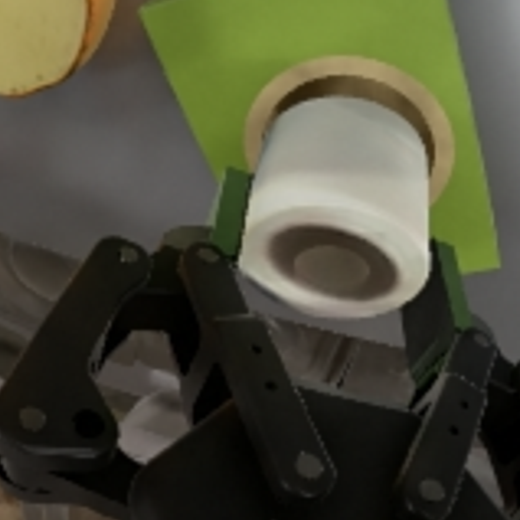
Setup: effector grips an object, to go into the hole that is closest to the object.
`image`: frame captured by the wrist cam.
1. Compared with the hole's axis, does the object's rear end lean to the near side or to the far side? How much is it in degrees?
Far side, 9°
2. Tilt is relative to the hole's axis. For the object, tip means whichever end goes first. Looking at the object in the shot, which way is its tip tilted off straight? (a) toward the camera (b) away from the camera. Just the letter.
a
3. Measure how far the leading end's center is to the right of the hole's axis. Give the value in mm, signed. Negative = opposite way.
-0.9
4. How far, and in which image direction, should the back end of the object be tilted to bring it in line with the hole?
3° to the left
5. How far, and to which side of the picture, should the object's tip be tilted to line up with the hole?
3° to the right
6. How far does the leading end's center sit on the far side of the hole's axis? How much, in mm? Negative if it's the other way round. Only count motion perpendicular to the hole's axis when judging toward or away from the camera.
-0.9
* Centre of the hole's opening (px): (347, 153)
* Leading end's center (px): (343, 160)
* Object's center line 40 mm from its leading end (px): (333, 251)
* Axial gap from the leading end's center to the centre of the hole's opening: 6.2 mm
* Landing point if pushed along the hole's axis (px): (345, 150)
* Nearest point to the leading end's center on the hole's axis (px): (345, 163)
